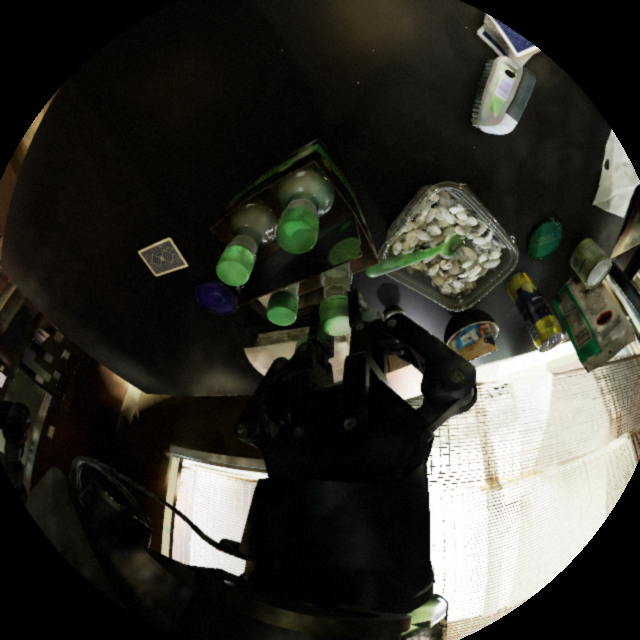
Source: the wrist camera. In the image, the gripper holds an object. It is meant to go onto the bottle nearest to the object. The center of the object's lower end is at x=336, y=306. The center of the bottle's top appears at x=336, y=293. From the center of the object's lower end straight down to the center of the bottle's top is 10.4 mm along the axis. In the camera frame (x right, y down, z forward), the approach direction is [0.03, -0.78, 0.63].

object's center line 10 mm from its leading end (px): x=338, y=317
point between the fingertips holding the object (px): x=340, y=306
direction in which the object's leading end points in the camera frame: [-0.07, -0.80, 0.60]
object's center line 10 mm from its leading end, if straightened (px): x=337, y=317
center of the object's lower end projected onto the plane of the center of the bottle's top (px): x=336, y=296
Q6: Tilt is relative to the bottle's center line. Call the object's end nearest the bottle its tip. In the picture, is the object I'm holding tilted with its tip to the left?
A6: Yes
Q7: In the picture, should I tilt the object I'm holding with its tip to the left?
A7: No
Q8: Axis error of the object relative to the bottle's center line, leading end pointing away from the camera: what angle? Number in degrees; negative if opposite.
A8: -2
